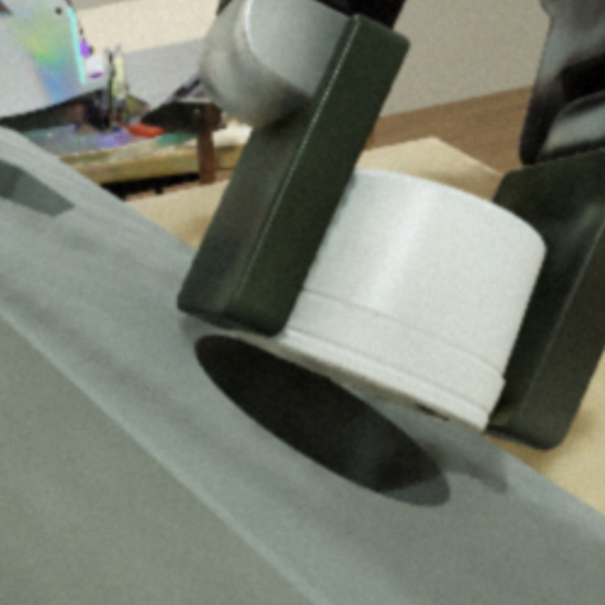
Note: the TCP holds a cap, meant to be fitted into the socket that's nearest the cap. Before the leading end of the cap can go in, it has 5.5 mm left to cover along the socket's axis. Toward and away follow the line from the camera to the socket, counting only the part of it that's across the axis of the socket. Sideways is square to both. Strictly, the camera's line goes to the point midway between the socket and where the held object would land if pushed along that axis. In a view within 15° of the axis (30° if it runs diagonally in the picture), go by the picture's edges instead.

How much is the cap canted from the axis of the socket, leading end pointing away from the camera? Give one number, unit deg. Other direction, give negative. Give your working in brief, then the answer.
If it were straight, the cap would be seen about 77° from end-on
It's seen about 93° from end-on
Its back end leans 93 - 77 = 16° away from the camera, so its leading end points towards the camera
=> -16
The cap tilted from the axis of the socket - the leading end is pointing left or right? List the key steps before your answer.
Leading end at (344, 378)
20 mm back along its center line: (407, 236)
If it were straight, that would be at (436, 243)
The difference has a component of 29.0 px left
At about 8.64 px/mm, that's 29.0 / 8.64 = 3.4 mm
Its back end leans asin(3.4 / 20) = 10° that way, so its leading end points right
=> Right
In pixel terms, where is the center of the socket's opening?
(317, 409)
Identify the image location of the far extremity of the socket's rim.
(336, 383)
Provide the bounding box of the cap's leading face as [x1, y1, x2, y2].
[224, 328, 482, 433]
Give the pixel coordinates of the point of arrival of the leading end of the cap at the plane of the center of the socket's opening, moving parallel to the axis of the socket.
(320, 411)
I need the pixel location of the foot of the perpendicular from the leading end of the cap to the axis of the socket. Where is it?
(340, 376)
